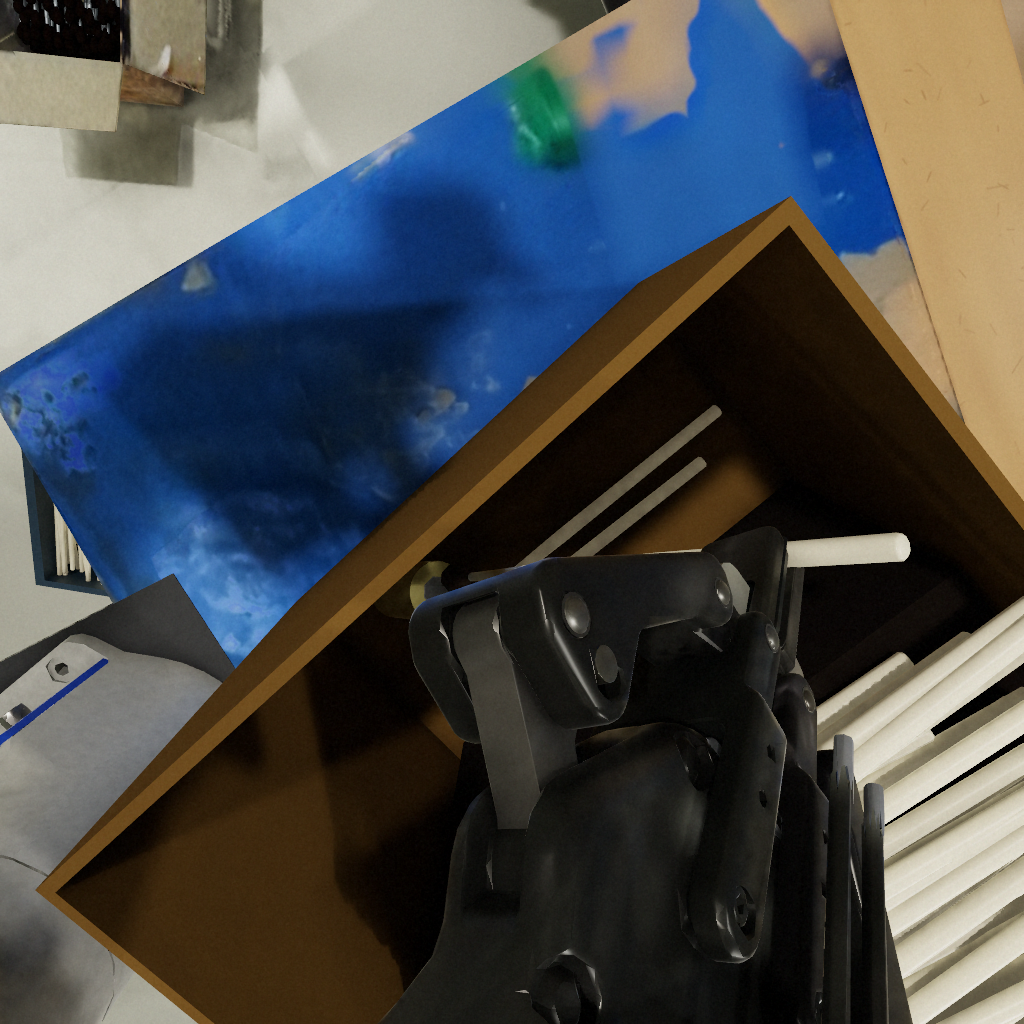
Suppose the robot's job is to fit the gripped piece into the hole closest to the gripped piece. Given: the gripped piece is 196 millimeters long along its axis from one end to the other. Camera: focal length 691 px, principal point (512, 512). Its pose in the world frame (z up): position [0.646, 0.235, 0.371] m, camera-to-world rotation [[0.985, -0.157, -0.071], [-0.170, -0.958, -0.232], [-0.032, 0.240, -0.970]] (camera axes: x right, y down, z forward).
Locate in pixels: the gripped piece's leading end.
(447, 578)
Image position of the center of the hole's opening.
(437, 591)
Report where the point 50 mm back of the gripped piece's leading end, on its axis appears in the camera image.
(513, 574)
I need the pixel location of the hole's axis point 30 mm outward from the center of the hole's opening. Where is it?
(468, 592)
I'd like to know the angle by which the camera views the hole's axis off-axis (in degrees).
26°
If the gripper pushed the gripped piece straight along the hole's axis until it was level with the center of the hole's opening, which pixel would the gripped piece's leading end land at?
(429, 578)
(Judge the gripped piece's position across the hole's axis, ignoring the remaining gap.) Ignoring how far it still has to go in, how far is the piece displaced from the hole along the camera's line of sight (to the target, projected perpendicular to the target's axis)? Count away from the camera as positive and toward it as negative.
-4.3 mm
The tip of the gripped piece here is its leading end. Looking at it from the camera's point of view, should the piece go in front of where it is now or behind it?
behind
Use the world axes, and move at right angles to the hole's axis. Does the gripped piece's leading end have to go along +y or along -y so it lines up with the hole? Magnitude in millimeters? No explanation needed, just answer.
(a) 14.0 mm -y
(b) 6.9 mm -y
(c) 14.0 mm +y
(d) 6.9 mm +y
b
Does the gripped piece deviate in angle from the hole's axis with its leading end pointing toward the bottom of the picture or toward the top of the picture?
Down
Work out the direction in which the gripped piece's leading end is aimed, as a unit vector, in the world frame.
[-0.65, -0.20, -0.74]
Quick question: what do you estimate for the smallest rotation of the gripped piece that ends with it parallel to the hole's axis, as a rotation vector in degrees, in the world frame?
[1, -4, 0]
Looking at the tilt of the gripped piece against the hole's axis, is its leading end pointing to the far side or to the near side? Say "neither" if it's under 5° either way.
neither
